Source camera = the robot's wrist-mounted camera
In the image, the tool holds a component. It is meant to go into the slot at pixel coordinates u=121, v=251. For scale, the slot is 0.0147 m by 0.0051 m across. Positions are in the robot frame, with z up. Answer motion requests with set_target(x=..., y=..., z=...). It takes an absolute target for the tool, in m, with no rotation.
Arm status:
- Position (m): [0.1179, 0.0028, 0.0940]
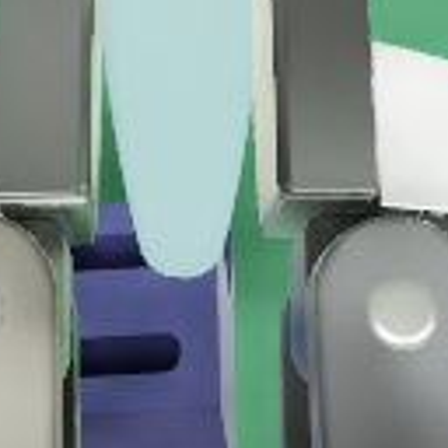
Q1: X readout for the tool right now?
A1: 0.1179 m
